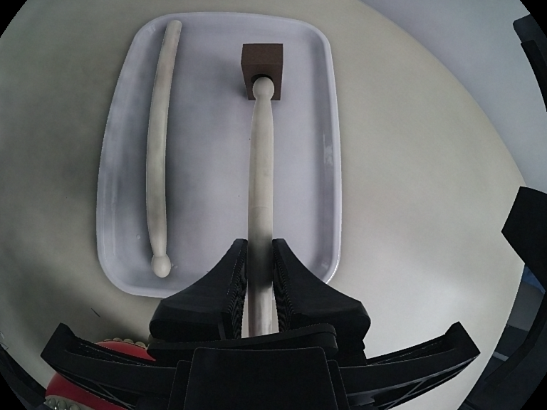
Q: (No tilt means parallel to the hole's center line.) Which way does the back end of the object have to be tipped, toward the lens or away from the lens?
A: Away from the lens
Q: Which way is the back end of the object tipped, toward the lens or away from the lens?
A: Toward the lens
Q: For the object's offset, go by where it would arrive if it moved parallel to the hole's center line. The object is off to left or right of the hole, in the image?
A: Right
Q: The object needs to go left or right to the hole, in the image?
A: Left
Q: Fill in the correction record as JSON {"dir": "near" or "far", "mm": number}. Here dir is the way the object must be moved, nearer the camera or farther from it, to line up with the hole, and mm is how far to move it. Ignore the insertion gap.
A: {"dir": "far", "mm": 3.2}
